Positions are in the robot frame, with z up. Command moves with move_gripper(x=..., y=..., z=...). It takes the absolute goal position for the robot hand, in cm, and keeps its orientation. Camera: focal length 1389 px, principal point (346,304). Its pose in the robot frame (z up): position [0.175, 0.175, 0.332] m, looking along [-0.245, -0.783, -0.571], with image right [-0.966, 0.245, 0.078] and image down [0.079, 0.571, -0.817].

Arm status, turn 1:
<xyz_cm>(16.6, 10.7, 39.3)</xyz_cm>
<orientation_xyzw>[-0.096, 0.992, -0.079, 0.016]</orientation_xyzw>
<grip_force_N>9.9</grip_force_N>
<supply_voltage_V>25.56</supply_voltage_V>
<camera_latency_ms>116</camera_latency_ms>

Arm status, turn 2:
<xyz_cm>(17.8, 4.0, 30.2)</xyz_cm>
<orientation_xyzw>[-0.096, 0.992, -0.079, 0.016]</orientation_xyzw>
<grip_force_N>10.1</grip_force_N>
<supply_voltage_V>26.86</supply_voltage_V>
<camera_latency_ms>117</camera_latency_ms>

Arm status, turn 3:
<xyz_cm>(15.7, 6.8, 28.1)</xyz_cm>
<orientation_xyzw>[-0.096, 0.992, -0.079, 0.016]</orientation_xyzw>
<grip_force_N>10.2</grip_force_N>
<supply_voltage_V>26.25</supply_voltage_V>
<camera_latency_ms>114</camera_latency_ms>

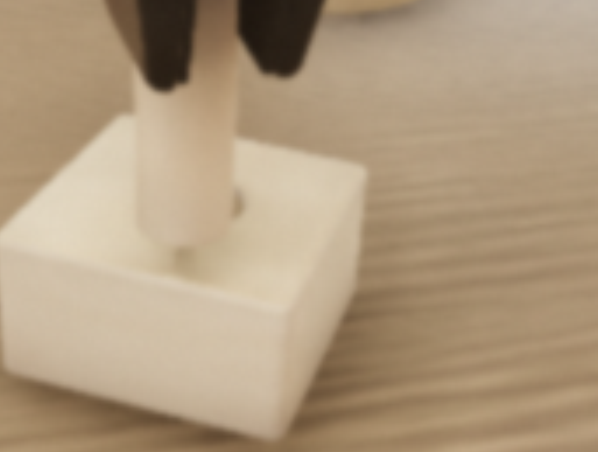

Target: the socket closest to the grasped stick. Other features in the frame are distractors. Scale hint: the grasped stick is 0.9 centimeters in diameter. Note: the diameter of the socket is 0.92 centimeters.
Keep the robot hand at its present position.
move_gripper(x=15.7, y=6.8, z=28.1)
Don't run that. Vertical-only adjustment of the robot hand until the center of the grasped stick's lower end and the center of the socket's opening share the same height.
move_gripper(x=15.7, y=6.8, z=27.8)
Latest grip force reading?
10.2 N
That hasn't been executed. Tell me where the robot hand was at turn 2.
(17.8, 4.0, 30.2)
